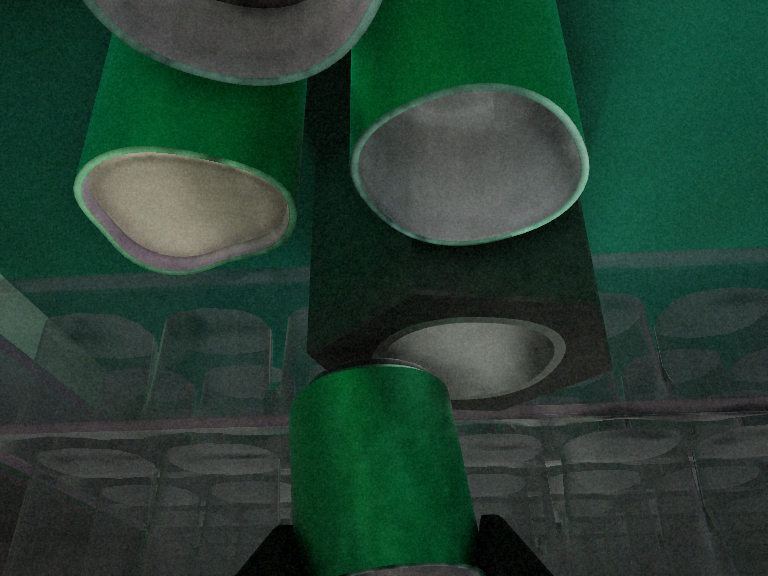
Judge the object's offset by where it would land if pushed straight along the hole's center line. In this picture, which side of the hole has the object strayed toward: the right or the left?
It has strayed toward the left.
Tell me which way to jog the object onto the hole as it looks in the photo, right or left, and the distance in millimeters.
Right, 18 millimeters
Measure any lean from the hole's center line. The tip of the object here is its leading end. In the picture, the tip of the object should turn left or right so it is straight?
right
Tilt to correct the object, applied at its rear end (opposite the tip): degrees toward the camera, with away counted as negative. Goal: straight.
-10°
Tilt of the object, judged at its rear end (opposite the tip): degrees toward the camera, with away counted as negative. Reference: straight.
10°
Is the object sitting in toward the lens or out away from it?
out
